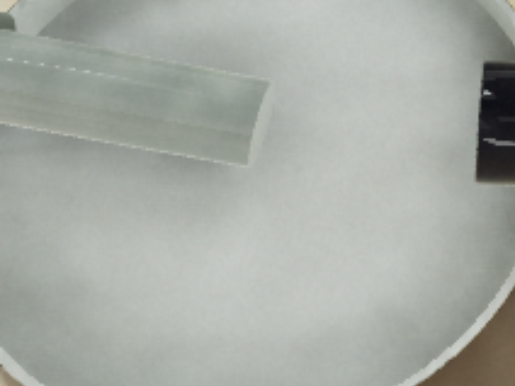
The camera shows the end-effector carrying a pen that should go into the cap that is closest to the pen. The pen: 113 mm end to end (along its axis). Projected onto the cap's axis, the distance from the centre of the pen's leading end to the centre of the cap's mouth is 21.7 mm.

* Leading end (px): (262, 123)
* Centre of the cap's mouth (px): (478, 122)
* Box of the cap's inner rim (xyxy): [474, 72, 481, 172]
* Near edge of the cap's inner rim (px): (478, 121)
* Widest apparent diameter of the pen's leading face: 90 px
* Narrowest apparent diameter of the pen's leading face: 13 px
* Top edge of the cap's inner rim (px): (482, 71)
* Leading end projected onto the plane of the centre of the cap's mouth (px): (477, 130)
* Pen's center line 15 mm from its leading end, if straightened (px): (104, 119)
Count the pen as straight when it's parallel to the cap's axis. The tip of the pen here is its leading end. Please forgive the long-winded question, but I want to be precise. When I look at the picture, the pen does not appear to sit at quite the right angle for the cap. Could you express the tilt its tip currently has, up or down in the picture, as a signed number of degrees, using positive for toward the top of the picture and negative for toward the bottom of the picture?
-9°
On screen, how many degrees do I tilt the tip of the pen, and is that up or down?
9°, up
